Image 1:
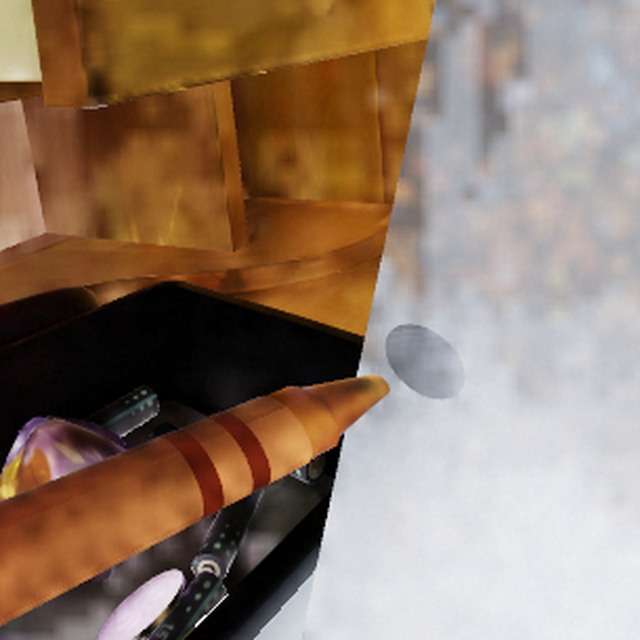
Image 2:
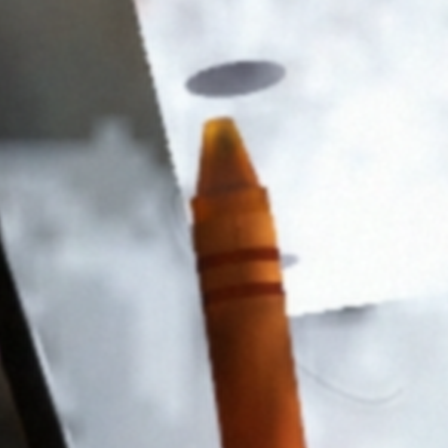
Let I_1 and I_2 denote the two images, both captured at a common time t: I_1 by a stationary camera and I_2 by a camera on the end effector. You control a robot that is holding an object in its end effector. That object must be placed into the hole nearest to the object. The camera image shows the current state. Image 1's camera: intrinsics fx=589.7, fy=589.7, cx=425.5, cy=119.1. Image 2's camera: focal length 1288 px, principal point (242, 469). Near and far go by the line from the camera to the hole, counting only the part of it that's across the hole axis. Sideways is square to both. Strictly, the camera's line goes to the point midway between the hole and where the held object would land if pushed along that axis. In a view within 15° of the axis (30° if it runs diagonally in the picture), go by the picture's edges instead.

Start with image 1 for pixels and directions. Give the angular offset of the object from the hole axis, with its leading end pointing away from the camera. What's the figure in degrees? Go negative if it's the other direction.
-7
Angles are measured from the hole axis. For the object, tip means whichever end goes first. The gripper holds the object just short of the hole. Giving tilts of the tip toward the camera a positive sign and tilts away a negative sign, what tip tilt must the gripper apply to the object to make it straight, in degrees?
-7°
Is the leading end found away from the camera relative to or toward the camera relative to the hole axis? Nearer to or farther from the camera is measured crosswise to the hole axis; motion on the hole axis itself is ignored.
Away
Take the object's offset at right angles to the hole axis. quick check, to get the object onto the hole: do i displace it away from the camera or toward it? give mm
toward the camera, 4.5 mm
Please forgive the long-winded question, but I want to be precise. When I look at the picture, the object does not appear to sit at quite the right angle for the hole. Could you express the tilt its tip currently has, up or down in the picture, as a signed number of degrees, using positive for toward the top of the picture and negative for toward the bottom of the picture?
+12°
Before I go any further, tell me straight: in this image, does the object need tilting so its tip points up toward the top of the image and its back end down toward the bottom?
No
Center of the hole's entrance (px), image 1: (422, 360)
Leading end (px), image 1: (380, 383)
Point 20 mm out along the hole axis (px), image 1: (296, 376)
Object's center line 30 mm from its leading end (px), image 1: (135, 496)
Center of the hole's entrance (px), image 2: (235, 79)
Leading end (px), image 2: (218, 119)
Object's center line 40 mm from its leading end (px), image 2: (257, 399)
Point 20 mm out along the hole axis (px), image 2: (255, 206)
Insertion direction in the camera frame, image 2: [-0.13, -0.94, 0.30]
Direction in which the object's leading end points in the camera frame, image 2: [-0.14, -0.99, 0.07]
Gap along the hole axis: 3.4 mm
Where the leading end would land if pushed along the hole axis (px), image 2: (215, 98)
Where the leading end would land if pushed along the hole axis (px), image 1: (399, 380)
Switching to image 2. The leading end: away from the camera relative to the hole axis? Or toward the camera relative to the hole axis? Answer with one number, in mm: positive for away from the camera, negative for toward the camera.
3.8
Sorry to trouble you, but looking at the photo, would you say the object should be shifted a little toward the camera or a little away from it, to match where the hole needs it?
toward
